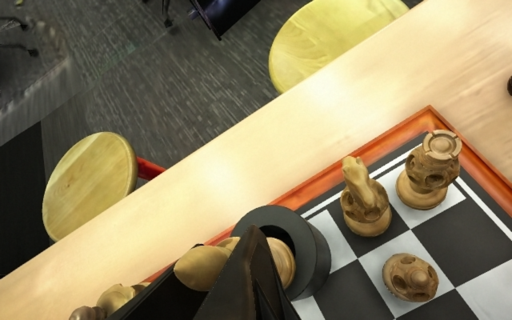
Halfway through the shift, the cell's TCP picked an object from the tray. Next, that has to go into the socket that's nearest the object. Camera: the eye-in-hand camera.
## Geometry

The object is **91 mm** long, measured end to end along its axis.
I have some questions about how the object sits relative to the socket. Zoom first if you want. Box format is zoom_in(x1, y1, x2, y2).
zoom_in(140, 110, 350, 320)
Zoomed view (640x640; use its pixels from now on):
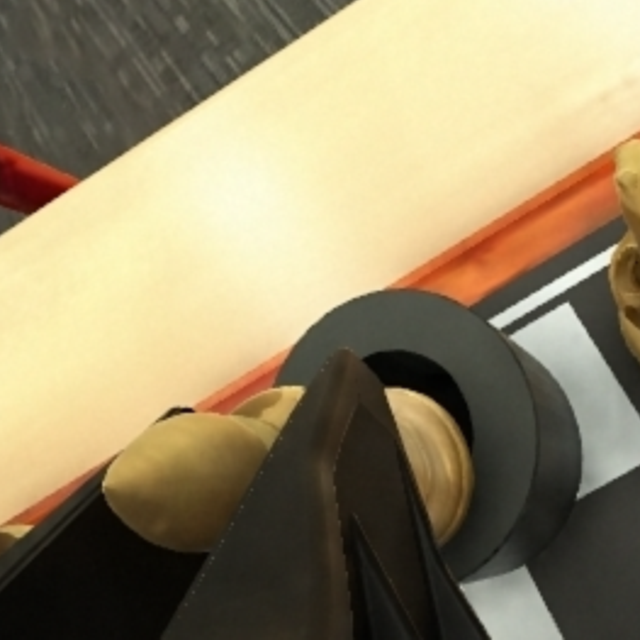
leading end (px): [394, 472]
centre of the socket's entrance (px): [392, 433]
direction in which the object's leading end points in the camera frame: [0.35, 0.29, 0.89]
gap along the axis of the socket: 2.6 mm
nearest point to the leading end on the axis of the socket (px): [387, 431]
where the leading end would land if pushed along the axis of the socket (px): [399, 472]
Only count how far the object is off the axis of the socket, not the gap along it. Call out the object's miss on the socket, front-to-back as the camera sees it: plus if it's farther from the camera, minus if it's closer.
-2.6 mm
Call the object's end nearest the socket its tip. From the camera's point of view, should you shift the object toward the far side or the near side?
The far side
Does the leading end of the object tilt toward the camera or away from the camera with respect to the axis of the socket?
away
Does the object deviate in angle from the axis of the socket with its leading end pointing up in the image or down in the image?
up
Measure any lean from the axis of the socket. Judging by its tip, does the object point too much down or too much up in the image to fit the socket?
up
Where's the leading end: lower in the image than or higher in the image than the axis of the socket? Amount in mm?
lower, 6.8 mm
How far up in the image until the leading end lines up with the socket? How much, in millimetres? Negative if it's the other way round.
6.8
